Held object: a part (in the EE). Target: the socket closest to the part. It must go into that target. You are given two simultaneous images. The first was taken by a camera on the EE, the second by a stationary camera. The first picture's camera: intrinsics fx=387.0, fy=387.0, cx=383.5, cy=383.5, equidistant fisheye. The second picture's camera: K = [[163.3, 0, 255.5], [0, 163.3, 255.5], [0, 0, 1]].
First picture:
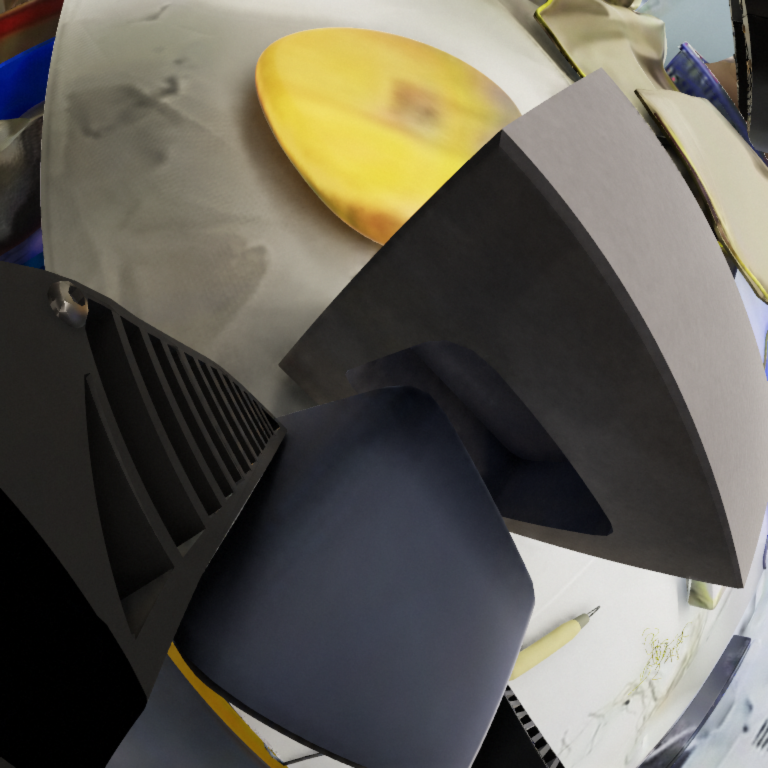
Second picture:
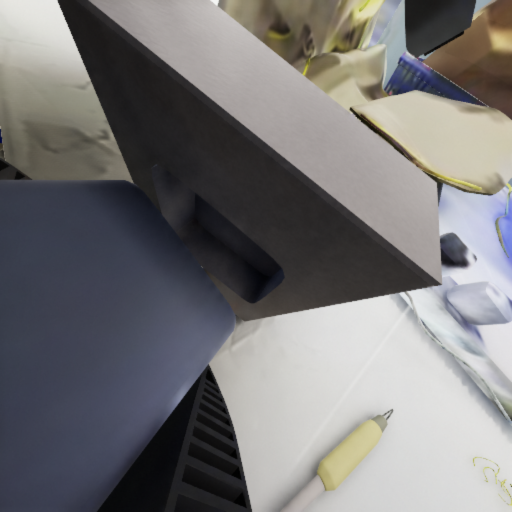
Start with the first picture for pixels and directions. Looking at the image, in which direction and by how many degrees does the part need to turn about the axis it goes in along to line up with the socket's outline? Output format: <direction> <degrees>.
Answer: counterclockwise 8
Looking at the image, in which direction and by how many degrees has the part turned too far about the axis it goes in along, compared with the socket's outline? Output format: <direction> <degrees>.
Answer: clockwise 8
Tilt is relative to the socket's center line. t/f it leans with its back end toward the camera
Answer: true
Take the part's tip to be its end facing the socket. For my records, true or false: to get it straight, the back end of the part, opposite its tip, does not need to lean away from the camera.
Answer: False
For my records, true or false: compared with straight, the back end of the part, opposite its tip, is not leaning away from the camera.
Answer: True
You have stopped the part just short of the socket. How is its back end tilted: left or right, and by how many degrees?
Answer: Right, 4°
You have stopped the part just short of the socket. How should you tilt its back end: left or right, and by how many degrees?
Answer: Left, 4°
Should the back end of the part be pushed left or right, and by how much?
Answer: Left, 4°
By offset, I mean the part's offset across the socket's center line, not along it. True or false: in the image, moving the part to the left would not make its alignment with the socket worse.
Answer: False
